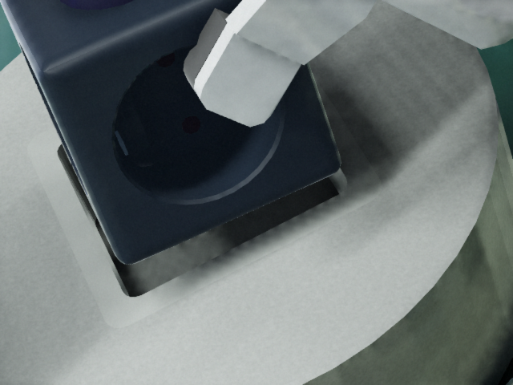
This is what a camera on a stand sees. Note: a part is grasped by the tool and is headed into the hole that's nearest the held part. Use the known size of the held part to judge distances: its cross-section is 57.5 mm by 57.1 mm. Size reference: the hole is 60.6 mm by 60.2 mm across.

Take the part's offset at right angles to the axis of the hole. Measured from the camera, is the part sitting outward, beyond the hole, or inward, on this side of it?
Inward
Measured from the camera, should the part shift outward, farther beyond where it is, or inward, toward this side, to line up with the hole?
Outward
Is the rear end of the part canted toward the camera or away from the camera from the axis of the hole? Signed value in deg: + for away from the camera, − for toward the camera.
12.7
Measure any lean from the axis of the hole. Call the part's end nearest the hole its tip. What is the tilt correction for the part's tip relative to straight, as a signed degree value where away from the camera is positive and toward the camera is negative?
+12.7°
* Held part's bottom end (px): [203, 169]
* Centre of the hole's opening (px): [197, 165]
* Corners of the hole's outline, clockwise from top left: [53, 146], [261, 41], [353, 186], [127, 302]
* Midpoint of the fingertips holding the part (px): [172, 43]
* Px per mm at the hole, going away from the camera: 2.8
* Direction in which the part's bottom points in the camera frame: [0.29, 0.78, 0.55]
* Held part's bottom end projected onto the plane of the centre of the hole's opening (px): [212, 188]
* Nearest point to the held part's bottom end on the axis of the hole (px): [188, 146]
